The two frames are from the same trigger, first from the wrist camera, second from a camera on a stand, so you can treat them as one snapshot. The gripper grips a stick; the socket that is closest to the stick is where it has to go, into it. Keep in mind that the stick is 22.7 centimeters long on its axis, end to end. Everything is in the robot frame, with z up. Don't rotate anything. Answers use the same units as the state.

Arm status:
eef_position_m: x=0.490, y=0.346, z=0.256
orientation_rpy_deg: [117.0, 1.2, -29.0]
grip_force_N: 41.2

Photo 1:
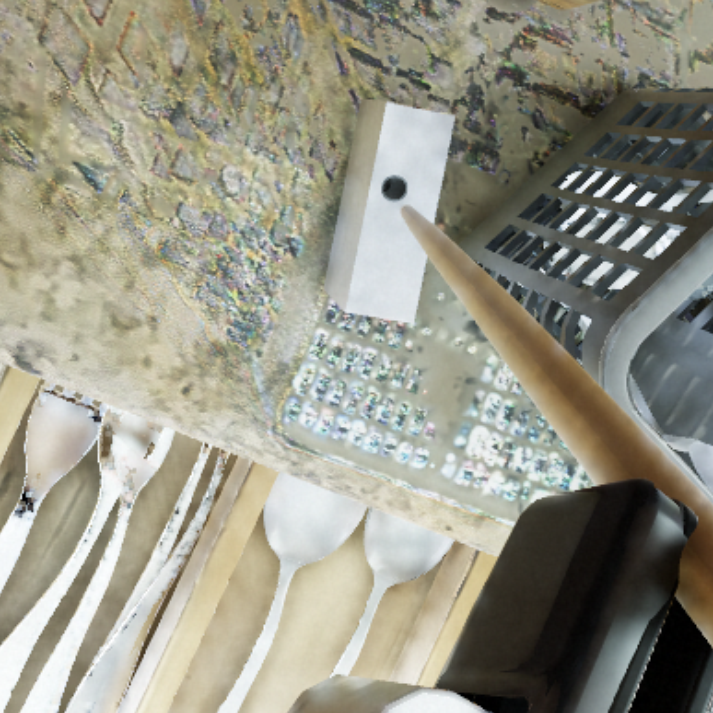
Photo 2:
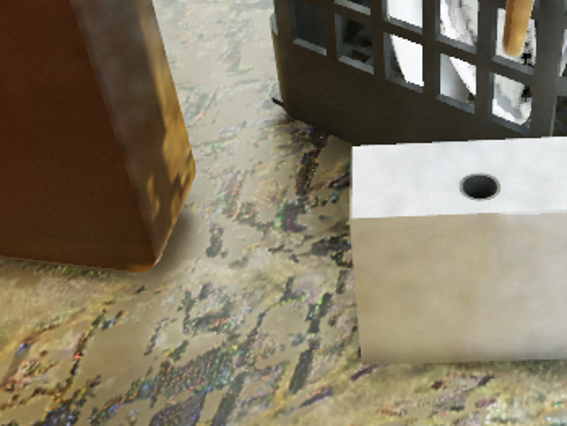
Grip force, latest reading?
41.2 N
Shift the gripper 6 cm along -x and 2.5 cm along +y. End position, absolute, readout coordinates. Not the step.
x=0.430, y=0.371, z=0.256
